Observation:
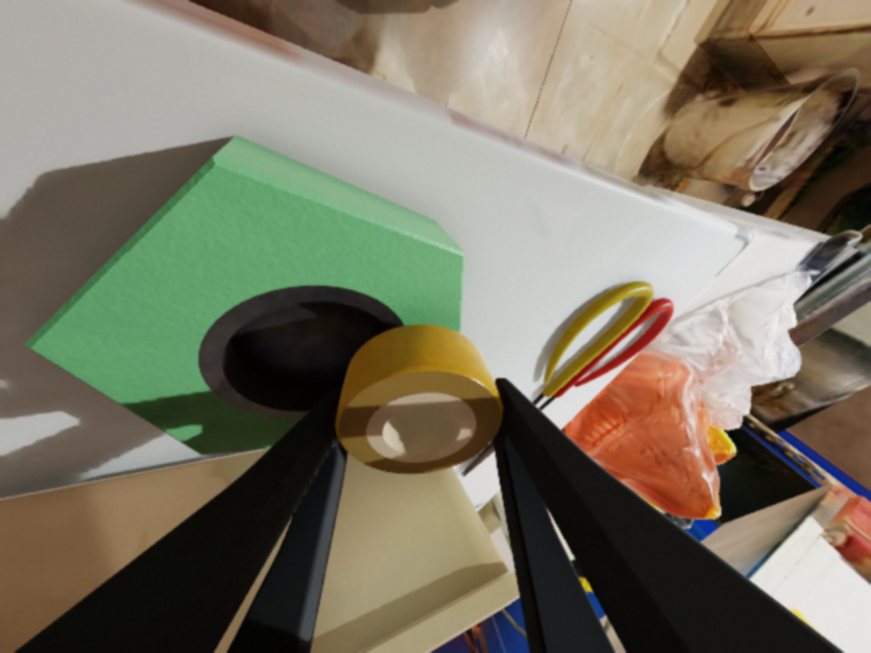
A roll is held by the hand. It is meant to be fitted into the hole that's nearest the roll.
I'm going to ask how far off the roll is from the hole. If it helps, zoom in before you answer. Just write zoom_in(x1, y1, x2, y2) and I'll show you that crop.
zoom_in(140, 150, 620, 630)
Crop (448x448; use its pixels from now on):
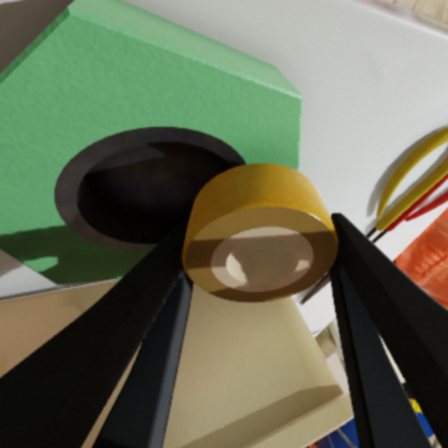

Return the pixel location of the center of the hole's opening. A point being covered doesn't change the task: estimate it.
[167, 200]

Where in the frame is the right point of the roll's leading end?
[322, 207]

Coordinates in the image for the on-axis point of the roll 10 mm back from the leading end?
[261, 238]

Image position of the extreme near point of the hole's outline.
[143, 143]

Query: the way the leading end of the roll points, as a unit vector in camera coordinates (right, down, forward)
[-0.11, -0.55, 0.83]

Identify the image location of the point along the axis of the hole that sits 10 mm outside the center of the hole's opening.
[169, 227]

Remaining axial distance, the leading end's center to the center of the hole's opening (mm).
8.7 mm

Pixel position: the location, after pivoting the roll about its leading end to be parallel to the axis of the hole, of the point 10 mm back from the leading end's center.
[269, 240]

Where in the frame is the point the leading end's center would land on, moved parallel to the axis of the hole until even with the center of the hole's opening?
[252, 195]

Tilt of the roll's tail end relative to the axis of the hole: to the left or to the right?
left

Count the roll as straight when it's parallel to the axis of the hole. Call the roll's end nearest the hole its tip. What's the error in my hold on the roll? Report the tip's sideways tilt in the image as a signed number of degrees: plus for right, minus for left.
14°

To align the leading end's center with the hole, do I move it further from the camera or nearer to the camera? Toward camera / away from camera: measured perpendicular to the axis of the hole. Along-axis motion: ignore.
nearer

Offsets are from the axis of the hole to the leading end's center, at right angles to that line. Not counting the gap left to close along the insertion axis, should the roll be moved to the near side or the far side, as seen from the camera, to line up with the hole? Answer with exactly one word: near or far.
near

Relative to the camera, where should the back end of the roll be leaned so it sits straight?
Away from the camera

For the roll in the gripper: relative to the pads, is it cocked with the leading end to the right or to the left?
left
